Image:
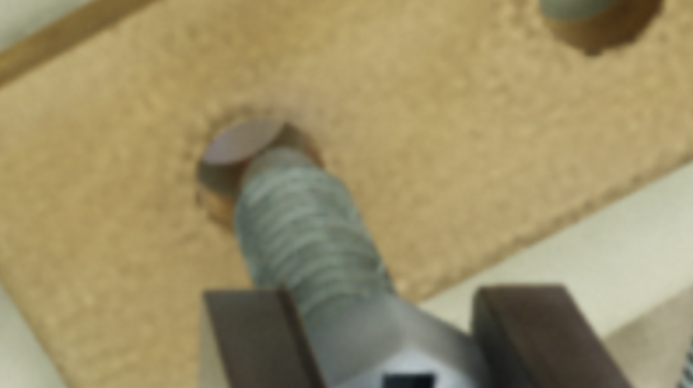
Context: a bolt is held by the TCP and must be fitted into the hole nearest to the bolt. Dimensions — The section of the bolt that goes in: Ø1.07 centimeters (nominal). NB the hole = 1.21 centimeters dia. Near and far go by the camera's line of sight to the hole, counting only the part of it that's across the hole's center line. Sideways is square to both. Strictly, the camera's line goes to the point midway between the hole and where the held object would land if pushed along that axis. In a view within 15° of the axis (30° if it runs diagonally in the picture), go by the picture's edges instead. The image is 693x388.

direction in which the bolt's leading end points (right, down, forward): [-0.11, -0.50, 0.86]

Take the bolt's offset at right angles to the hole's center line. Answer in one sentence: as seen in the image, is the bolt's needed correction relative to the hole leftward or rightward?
Its needed correction is leftward.
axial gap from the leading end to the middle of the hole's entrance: 7.8 mm

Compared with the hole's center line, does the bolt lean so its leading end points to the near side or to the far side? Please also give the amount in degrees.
0.9° to the near side
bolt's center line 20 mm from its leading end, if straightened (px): (319, 275)

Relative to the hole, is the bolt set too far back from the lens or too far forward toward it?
Too far forward toward the lens, 2.7 mm.
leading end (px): (278, 181)
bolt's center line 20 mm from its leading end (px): (319, 279)
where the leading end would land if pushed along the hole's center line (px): (264, 149)
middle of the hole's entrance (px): (259, 178)
